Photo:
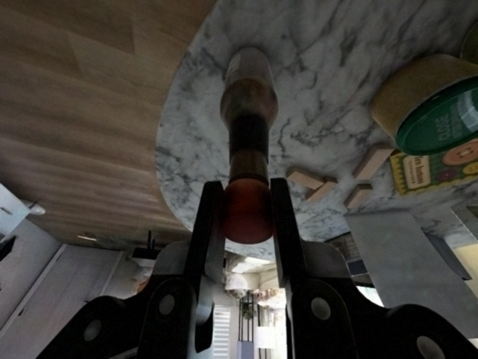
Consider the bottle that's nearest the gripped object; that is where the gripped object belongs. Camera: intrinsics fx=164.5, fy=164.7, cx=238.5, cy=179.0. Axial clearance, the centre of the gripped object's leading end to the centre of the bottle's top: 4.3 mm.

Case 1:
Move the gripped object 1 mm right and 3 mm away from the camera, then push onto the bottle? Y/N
No. That move goes the wrong way. Tilt the gripped object's back end 9 degrees away from the camera, pivoting on its leading end. Move the gripped object 1 mm right and 3 mm toward the camera. Then slide it straight on.

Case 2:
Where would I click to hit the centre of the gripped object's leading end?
[247, 196]

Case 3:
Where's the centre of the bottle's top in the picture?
[248, 186]

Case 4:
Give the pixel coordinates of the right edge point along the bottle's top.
[269, 186]

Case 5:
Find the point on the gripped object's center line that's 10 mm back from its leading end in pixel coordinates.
[246, 212]

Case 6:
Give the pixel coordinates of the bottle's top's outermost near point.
[248, 172]

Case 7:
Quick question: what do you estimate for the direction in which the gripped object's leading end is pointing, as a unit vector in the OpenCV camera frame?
[0.07, -0.65, 0.76]

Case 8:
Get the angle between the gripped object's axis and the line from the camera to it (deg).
47 degrees

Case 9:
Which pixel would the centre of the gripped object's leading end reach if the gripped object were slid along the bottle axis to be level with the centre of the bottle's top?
[247, 190]

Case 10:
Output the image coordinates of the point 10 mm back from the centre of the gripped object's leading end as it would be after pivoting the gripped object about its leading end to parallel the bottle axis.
[247, 214]
